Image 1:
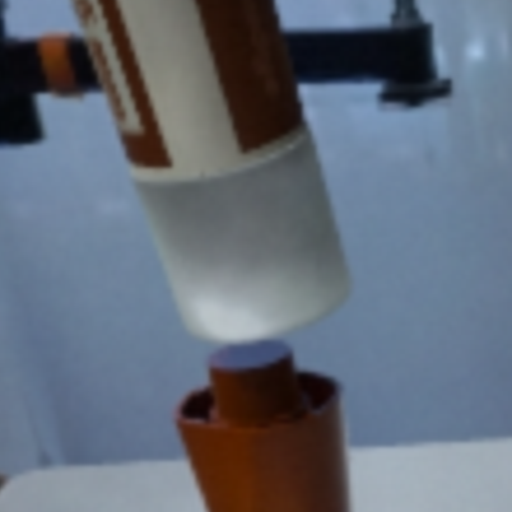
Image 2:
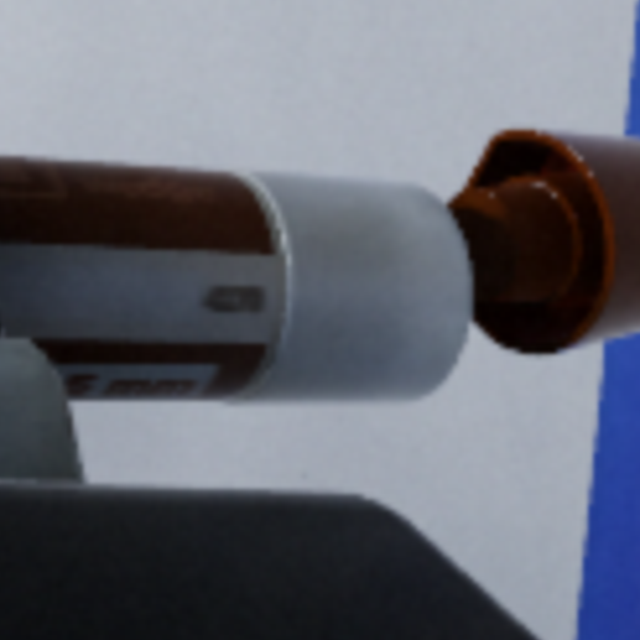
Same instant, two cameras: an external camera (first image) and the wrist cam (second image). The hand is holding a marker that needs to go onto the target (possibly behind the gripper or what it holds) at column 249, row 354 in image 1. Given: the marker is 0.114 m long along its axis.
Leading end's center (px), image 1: (269, 306)
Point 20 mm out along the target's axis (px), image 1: (208, 161)
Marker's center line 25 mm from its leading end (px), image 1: (190, 51)
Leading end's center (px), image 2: (400, 291)
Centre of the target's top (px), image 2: (475, 245)
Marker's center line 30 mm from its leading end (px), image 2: (63, 279)
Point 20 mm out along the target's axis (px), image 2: (277, 261)
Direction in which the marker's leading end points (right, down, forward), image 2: [0.92, 0.08, 0.39]
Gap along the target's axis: 5.7 mm
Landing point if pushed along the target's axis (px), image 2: (453, 286)
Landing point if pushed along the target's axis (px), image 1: (280, 358)

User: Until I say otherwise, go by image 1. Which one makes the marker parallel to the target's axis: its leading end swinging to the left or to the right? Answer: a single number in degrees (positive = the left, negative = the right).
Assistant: +6

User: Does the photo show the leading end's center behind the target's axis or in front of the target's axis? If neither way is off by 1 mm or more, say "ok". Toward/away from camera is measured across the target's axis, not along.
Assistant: In front

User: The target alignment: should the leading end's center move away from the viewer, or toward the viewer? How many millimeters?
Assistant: Away, 3.0 mm
